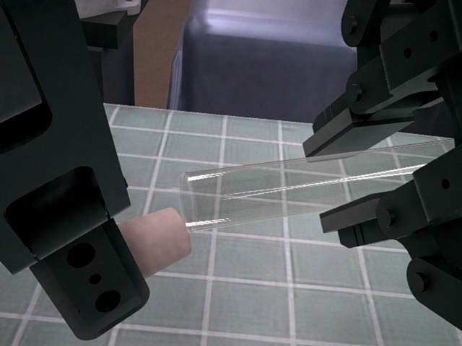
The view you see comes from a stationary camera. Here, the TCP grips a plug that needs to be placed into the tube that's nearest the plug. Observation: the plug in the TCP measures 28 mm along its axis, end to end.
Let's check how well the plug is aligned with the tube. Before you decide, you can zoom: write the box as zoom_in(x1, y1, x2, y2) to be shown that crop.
zoom_in(50, 140, 230, 320)
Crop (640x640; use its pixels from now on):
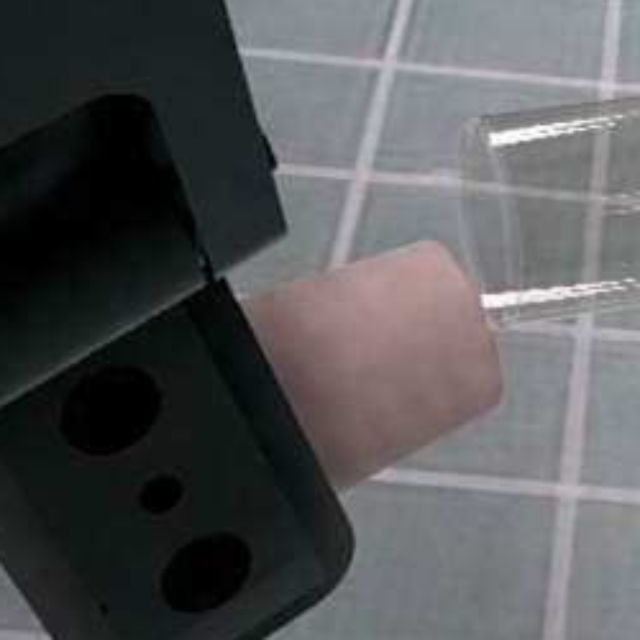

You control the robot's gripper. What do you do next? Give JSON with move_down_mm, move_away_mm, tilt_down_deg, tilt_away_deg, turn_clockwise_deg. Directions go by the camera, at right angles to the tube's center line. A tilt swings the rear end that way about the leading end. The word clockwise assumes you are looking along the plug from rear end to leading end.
{"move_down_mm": -8.2, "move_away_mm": 5.5, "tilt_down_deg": -14, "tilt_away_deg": 2, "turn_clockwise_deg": 0}
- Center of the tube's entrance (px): (479, 224)
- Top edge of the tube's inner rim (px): (466, 130)
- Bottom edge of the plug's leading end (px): (499, 406)
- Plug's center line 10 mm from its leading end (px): (357, 367)
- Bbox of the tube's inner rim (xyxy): [456, 131, 505, 316]
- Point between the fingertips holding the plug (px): (139, 475)
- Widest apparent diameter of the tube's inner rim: 187 px
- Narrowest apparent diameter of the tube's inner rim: 43 px
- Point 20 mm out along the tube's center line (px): (253, 257)
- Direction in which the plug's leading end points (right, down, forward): [0.87, -0.35, 0.35]
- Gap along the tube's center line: 3.7 mm
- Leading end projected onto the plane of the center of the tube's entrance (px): (507, 314)
